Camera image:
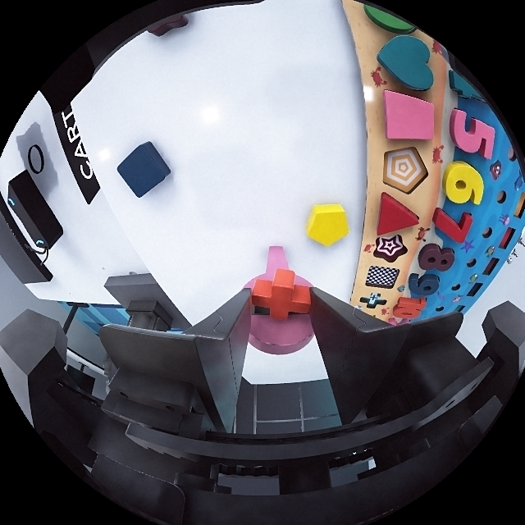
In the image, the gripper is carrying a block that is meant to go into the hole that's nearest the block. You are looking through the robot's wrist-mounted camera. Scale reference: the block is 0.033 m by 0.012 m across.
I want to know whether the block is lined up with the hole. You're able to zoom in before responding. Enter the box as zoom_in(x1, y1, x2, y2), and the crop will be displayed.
zoom_in(220, 250, 340, 370)
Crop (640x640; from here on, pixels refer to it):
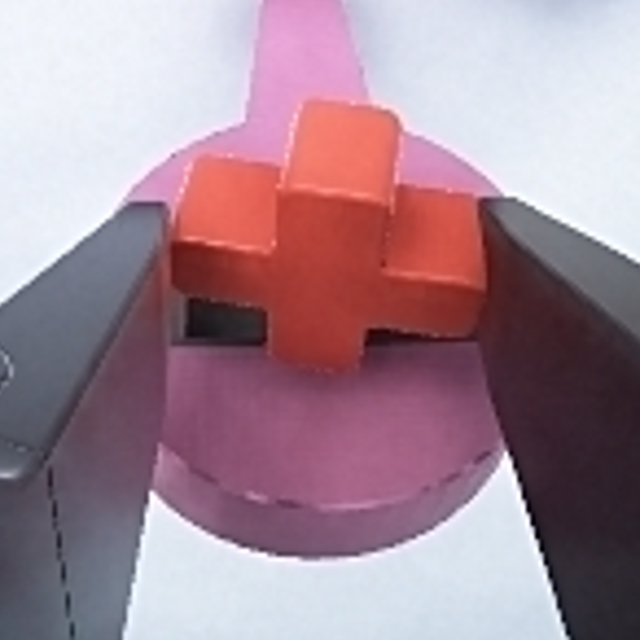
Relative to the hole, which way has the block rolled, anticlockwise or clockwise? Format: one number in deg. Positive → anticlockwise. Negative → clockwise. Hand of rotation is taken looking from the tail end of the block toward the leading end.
-12
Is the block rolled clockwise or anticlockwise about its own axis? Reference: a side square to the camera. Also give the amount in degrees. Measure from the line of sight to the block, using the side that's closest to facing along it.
clockwise, 1°
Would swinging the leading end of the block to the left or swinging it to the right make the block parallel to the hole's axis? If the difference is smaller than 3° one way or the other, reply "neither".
neither
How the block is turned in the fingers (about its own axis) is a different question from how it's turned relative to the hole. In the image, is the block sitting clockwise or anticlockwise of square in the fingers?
clockwise
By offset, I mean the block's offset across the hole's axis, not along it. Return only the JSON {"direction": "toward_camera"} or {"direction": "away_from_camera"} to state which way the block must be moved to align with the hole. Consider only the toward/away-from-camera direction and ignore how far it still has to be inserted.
{"direction": "away_from_camera"}
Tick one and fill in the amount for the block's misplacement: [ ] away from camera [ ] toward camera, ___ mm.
Toward camera, 8.8 mm
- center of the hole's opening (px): (324, 286)
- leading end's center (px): (318, 326)
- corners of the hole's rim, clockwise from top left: (183, 238), (455, 235), (471, 332), (180, 338)
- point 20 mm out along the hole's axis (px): (337, 188)
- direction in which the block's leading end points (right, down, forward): [-0.01, 0.71, 0.70]
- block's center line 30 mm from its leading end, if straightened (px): (340, 165)
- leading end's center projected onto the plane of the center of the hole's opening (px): (315, 345)
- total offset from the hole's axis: 8.8 mm
